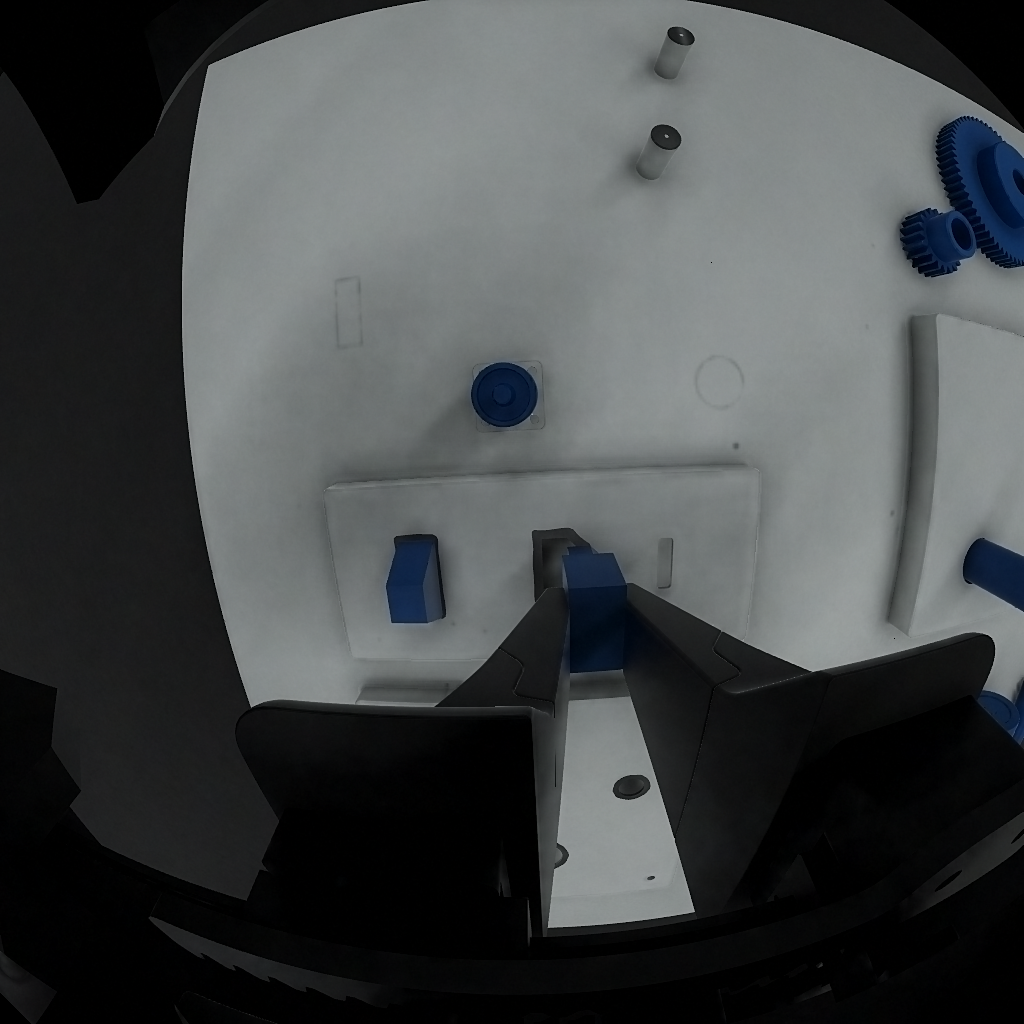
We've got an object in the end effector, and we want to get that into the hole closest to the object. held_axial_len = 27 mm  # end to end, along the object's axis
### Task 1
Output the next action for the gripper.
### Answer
Swing the object's rear end 5° towards the camera, pivoting on its leading end. Move the object 5.0 mm left and 1.9 mm towards the camera. Then slide it straight in.
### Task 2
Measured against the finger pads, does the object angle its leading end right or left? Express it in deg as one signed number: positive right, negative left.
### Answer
0
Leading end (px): [582, 575]
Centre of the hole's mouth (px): [562, 572]
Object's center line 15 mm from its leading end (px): [590, 604]
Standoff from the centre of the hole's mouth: 1.0 mm
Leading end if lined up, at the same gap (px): [562, 573]
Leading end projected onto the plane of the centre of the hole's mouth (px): [582, 574]
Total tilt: 5°
